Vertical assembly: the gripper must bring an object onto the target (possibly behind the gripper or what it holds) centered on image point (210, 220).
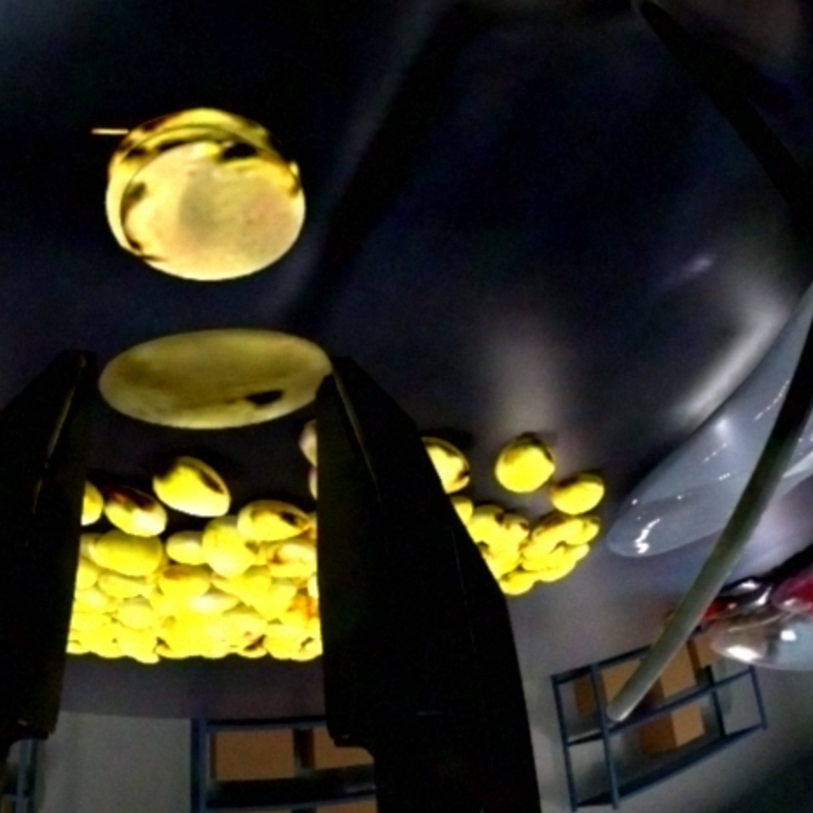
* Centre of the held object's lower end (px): [215, 373]
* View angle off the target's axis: 42°
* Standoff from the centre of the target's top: 33.4 mm
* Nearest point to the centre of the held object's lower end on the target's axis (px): [212, 374]
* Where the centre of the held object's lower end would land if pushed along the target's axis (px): [212, 218]
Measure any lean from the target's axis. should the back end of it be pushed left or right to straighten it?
left
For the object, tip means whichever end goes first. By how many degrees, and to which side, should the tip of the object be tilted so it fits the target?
3° to the right
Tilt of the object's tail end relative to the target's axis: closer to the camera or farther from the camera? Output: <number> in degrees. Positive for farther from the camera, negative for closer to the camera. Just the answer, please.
12
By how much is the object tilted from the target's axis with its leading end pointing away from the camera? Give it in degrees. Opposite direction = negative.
-12
